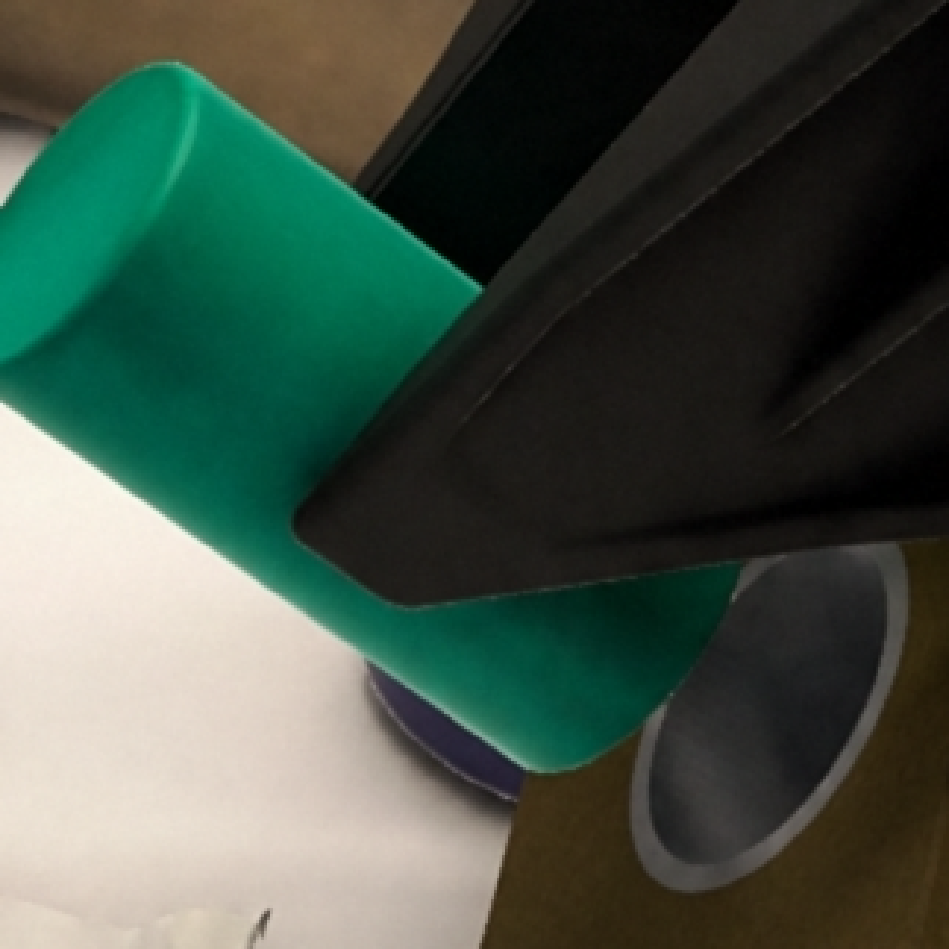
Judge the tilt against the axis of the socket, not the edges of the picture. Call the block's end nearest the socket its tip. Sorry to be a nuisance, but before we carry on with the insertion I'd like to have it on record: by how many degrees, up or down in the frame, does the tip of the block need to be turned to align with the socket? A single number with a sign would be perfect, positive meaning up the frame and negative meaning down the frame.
+4.5°
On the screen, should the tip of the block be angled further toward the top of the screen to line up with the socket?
Yes
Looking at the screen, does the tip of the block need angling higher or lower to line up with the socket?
Higher
